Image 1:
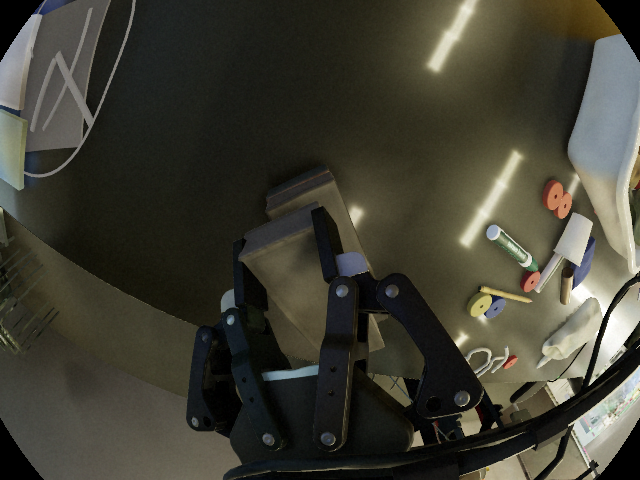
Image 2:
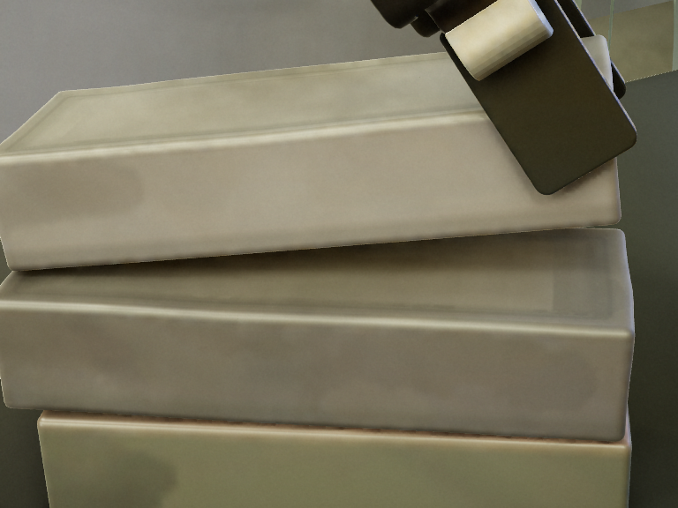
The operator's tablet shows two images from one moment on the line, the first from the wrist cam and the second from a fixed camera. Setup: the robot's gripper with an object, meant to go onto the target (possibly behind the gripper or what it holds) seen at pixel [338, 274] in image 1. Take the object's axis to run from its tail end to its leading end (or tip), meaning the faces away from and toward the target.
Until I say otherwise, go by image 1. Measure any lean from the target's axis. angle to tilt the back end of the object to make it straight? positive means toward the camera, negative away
+7°
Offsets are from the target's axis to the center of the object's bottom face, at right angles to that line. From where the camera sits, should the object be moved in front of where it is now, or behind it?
in front
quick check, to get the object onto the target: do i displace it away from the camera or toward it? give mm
toward the camera, 4 mm
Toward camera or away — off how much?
4 mm away from the camera.
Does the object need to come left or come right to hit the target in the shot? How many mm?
Right, 12 mm
